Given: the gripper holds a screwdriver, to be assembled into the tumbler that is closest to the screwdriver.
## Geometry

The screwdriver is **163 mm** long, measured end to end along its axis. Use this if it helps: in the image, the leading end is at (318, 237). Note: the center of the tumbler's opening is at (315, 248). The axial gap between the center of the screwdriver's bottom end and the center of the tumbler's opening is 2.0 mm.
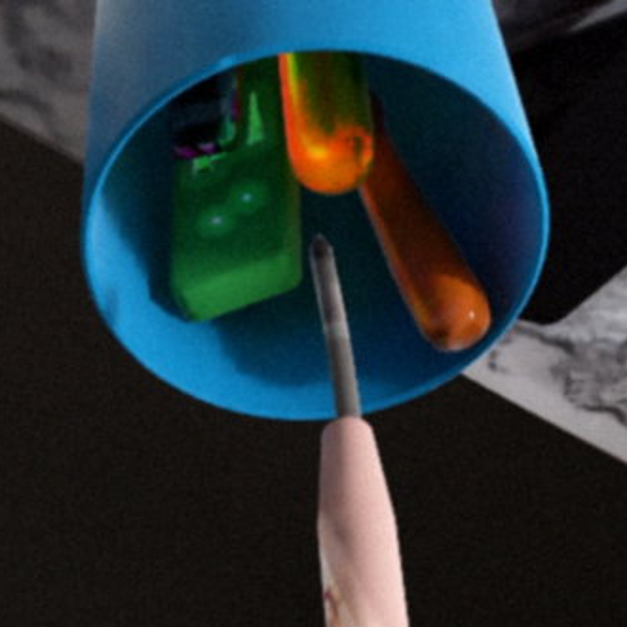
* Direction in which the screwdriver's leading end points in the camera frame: [-0.05, -0.71, 0.71]
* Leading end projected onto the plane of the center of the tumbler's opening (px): (317, 230)
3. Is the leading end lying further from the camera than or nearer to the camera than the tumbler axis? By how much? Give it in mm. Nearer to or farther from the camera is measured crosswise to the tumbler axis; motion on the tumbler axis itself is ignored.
4.0 mm nearer
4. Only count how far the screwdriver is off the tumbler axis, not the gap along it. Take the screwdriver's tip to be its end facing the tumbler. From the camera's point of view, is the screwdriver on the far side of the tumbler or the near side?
The near side
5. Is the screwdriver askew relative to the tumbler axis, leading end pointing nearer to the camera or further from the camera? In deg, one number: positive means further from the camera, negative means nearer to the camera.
1
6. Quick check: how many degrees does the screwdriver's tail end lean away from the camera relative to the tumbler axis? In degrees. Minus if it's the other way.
-1
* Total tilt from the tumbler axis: 1°
